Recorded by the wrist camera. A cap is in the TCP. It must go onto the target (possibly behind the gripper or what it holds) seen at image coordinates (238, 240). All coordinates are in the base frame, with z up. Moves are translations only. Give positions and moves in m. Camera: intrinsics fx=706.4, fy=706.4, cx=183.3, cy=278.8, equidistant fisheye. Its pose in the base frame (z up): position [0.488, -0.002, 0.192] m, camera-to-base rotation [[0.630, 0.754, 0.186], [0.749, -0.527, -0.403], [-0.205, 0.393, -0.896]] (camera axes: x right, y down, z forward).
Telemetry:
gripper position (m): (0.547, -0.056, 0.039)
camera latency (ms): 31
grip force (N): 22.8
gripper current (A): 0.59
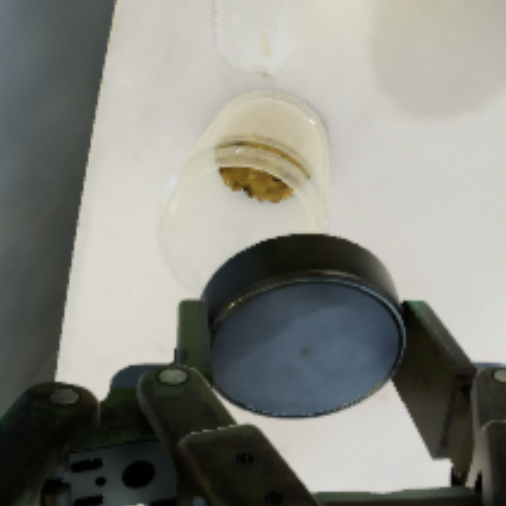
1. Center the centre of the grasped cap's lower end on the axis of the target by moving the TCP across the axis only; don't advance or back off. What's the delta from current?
(-0.021, -0.005, 0.000)
